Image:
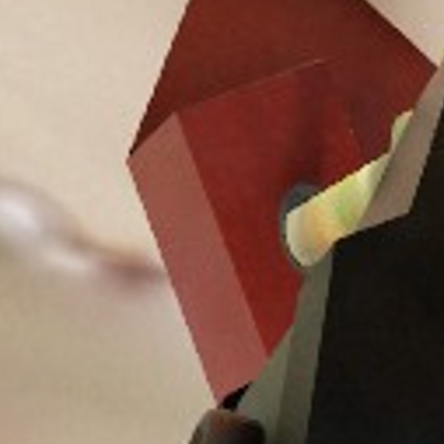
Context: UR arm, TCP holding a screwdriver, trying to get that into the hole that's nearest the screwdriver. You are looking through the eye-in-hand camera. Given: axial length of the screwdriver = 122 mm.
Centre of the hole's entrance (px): x=315, y=232
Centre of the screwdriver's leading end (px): x=300, y=238
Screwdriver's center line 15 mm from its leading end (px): x=331, y=222
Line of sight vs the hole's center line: 14°
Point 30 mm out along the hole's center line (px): x=379, y=204
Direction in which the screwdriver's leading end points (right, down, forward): [-0.34, 0.27, 0.90]
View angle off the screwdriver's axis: 14°
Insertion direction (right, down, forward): [-0.33, 0.25, 0.91]
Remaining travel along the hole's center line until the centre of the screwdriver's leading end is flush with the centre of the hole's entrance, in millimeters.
Can't tell exactly when looking along the axis: about 0 to 17 mm. A look from the side would help.
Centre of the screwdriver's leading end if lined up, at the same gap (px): x=318, y=231
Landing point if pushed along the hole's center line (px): x=297, y=239
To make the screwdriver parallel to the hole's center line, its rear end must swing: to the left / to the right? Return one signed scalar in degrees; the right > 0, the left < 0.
-1
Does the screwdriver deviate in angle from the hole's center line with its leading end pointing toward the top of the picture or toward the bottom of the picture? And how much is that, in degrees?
1° down
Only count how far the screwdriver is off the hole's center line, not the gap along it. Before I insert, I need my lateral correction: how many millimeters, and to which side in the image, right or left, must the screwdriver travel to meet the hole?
2.0 mm, right
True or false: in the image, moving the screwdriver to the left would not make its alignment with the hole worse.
False
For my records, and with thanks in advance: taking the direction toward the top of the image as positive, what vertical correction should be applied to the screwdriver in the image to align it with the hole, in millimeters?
+0.9 mm
